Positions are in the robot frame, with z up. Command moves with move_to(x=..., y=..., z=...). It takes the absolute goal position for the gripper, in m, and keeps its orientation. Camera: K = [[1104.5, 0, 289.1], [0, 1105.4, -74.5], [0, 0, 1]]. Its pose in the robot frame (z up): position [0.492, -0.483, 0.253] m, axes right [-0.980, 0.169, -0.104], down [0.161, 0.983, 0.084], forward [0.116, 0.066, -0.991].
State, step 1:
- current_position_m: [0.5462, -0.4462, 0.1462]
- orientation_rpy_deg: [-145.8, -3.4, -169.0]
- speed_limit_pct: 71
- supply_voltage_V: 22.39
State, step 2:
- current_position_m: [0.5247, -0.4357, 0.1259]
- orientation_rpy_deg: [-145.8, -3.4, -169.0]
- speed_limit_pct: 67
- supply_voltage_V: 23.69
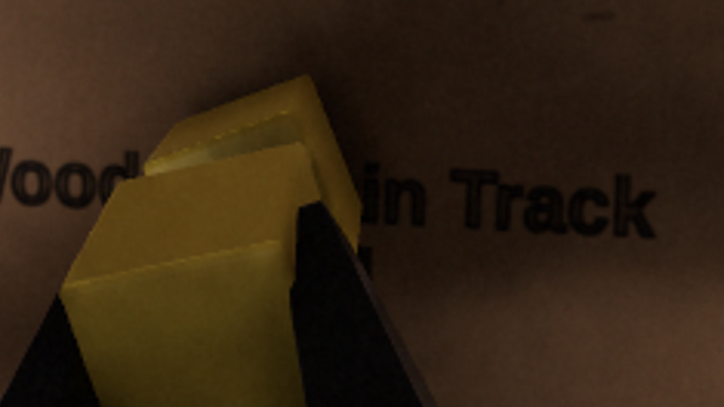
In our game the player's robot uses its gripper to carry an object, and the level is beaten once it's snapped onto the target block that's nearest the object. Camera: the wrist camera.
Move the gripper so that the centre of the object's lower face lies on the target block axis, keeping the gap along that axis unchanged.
move_to(x=0.5271, y=-0.4322, z=0.1259)
